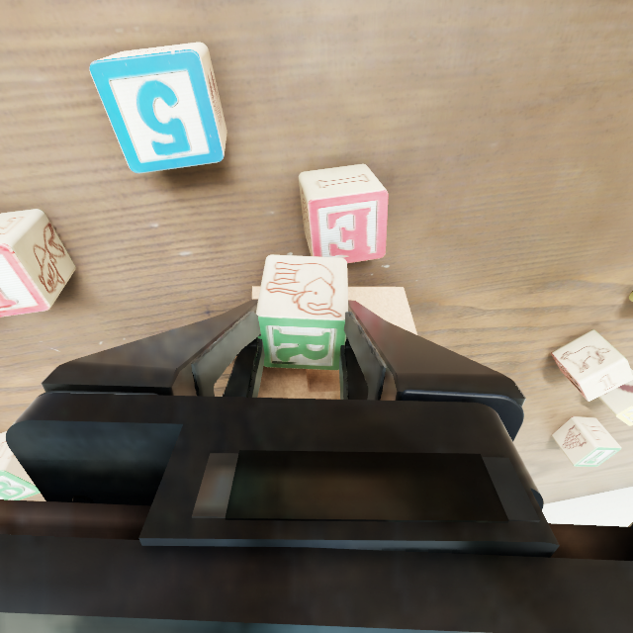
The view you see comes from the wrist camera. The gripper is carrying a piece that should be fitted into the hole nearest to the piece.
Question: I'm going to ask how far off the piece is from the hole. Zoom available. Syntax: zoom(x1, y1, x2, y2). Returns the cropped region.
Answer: zoom(190, 190, 460, 460)
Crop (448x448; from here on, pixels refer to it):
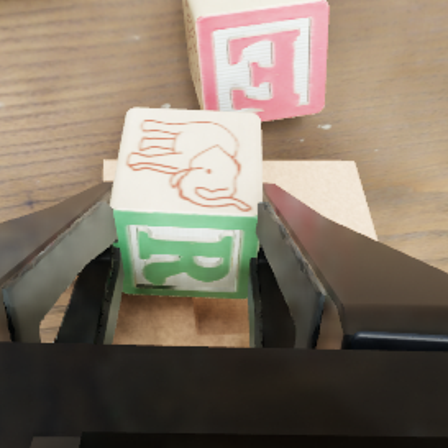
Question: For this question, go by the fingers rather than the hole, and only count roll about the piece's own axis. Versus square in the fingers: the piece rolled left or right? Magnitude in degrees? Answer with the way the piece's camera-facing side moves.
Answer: 0°
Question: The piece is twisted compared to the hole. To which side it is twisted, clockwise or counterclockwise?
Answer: Clockwise
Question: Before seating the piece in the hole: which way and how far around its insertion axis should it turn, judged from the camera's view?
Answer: counterclockwise 9°
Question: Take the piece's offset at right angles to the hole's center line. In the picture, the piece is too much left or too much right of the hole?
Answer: Too much left
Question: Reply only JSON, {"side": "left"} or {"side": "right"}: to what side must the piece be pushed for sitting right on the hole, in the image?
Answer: {"side": "right"}
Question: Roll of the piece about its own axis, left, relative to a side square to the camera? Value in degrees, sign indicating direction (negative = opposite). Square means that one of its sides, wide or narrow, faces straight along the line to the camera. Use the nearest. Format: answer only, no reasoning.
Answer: 3
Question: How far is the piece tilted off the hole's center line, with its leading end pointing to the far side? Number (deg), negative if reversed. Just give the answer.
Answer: -5
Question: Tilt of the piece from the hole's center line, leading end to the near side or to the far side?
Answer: Near side
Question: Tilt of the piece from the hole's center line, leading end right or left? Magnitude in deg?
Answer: 9° right
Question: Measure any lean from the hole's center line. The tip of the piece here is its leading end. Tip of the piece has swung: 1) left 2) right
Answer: 2
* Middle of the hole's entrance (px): (250, 275)
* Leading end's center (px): (189, 244)
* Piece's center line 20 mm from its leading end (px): (189, 189)
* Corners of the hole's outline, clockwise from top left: (185, 225), (296, 223), (319, 329), (196, 335)
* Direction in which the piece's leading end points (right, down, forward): [-0.03, 0.64, 0.77]
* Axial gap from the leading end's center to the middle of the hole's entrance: 9.9 mm
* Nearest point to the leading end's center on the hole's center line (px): (258, 257)
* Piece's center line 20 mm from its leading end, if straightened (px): (201, 199)
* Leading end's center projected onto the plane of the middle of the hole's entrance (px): (184, 263)
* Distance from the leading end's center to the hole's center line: 17.1 mm
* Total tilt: 10°
